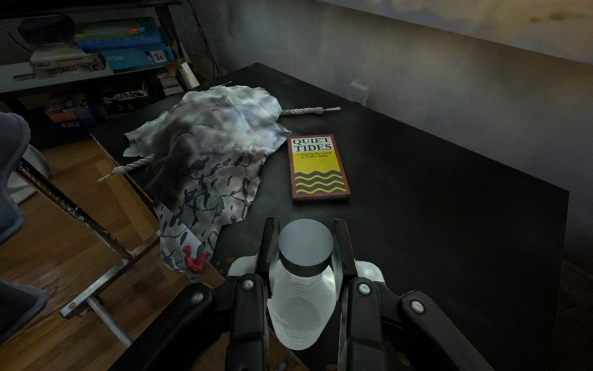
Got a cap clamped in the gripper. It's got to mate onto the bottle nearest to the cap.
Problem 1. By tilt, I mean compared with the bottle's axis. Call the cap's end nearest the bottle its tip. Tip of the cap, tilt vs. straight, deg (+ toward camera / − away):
6°
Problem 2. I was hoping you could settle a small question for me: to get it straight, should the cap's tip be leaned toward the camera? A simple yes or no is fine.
No
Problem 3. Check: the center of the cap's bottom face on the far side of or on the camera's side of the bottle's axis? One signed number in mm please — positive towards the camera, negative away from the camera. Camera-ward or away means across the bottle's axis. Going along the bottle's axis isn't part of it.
4
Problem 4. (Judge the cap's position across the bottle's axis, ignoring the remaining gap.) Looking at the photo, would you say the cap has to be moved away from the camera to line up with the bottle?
Yes
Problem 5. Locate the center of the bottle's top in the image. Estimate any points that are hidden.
(304, 261)
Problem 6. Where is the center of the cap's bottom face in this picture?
(305, 252)
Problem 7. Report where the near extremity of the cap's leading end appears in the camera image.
(302, 277)
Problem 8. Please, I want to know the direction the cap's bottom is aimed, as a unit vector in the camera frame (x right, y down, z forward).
[0.00, 0.73, 0.68]
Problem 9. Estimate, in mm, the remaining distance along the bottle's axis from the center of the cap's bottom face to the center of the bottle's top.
21 mm
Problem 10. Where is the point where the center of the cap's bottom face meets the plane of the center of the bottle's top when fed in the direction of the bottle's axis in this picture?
(303, 266)
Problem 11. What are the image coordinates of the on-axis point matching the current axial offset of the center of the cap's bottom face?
(306, 246)
